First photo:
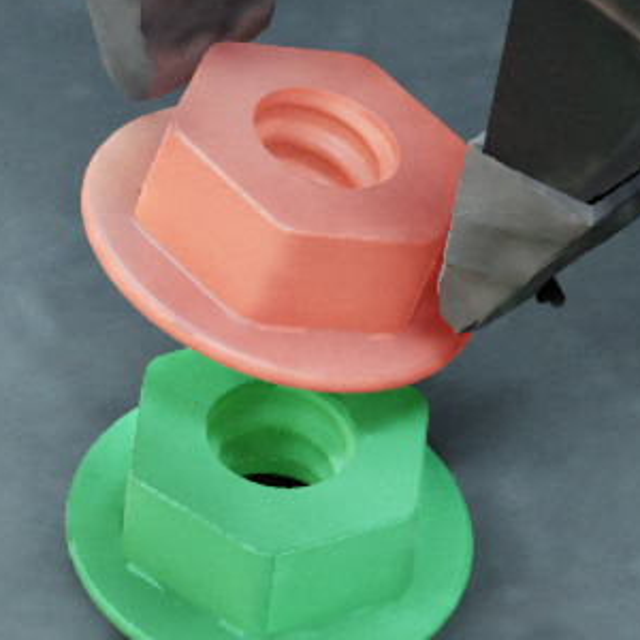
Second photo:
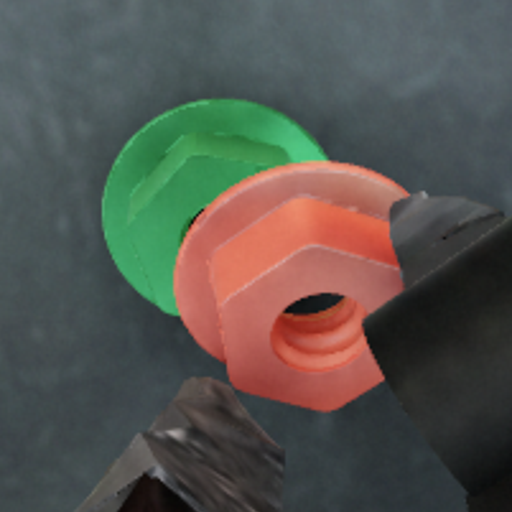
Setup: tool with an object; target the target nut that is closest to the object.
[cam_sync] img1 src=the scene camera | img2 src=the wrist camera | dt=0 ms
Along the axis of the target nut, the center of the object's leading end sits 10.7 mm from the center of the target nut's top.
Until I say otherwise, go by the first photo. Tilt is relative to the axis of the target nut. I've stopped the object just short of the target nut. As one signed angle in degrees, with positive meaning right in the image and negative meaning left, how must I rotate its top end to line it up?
-13°

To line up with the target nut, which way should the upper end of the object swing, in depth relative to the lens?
Toward the lens
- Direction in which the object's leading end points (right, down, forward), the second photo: [-0.10, -0.58, 0.81]
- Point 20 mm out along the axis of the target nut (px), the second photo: (230, 305)

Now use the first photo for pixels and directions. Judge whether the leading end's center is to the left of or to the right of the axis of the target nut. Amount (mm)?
Left, 2.1 mm
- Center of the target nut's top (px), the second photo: (224, 244)
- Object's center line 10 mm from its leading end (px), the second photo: (317, 319)
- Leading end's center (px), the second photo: (306, 271)
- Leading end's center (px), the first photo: (277, 254)
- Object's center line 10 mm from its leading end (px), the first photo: (315, 163)
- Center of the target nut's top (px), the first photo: (282, 432)
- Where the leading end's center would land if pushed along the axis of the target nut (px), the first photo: (266, 344)
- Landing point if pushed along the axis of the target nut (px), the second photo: (298, 241)
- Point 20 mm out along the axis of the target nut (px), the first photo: (303, 258)

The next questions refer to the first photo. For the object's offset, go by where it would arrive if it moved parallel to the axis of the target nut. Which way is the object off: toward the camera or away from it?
Away from the camera, 9.9 mm.

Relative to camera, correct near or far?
Near
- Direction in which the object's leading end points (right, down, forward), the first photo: [-0.27, 0.77, 0.58]
